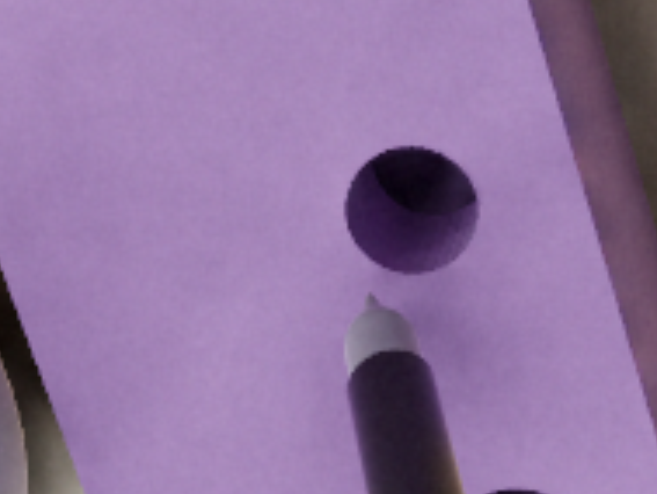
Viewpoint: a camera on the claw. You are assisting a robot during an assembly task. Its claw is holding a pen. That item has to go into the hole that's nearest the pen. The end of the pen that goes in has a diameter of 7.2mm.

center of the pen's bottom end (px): (369, 296)
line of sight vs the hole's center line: 19°

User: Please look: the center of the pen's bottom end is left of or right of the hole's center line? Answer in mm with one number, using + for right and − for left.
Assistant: -0.6
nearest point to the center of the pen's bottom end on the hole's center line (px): (410, 213)
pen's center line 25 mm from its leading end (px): (406, 455)
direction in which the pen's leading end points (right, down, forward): [-0.01, -0.57, 0.82]
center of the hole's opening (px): (411, 210)

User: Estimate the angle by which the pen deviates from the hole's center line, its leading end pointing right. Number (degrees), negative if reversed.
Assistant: -17

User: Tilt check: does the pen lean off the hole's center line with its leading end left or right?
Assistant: left
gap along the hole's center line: 0.7 mm
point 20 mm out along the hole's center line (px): (379, 292)

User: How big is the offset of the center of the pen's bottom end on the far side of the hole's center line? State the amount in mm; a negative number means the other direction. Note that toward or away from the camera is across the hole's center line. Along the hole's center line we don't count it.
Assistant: +8.1

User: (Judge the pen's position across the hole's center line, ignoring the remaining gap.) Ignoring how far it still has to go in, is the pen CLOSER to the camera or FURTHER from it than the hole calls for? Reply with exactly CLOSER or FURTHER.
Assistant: FURTHER

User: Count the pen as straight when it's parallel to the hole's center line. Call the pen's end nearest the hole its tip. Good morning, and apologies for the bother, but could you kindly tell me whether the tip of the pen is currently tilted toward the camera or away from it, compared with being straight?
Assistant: Toward

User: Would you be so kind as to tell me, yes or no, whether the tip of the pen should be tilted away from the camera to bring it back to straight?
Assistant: Yes
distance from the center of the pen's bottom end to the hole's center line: 8.1 mm
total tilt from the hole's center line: 17°
